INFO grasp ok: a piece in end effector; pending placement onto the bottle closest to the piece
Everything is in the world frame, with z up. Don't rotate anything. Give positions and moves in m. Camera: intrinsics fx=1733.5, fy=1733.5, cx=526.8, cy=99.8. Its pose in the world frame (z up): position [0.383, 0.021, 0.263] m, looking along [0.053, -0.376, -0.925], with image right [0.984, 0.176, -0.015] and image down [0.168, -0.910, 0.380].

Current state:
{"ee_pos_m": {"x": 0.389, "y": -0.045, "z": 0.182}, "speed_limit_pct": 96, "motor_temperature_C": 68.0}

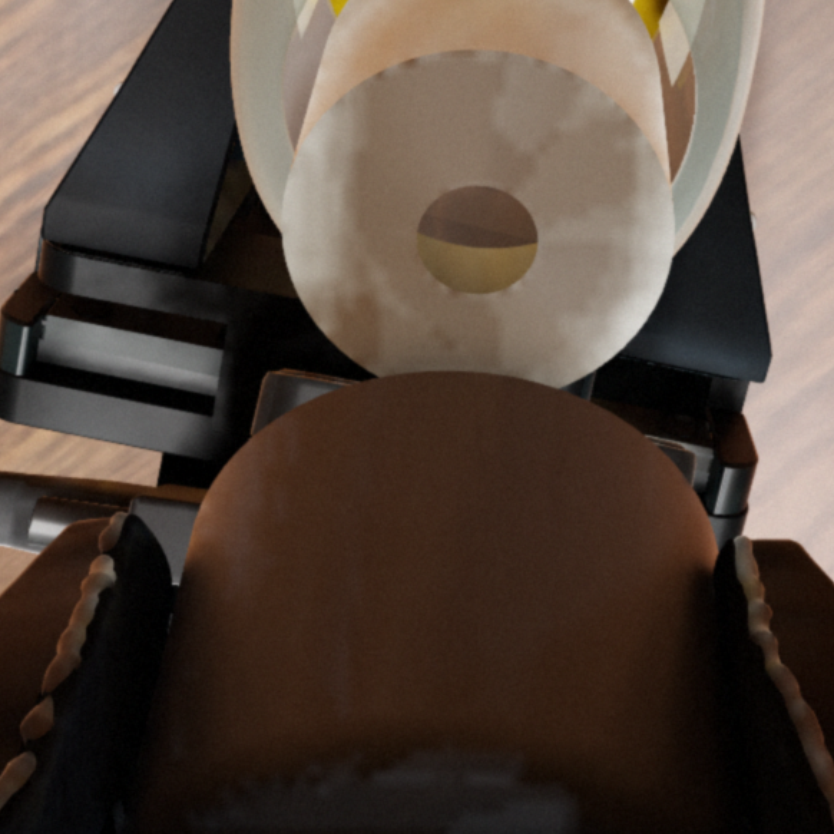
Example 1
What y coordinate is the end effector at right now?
-0.045 m
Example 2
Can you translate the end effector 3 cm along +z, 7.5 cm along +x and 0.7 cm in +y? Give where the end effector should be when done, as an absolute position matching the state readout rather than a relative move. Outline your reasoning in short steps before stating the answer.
Now at {"x": 0.389, "y": -0.045, "z": 0.182}
Move by {"x": 0.075, "y": 0.007, "z": 0.030}
x: 0.389 + 0.075 = 0.464
y: -0.045 + 0.007 = -0.038
z: 0.182 + 0.030 = 0.212
Answer: {"x": 0.464, "y": -0.038, "z": 0.212}
